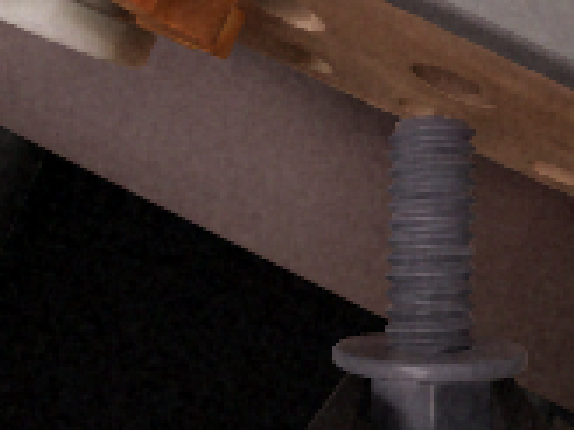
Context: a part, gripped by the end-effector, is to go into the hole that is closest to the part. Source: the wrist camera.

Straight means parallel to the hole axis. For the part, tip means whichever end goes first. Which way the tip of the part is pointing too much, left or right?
It points too much to the left.
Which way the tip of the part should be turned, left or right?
It should be turned to the right.
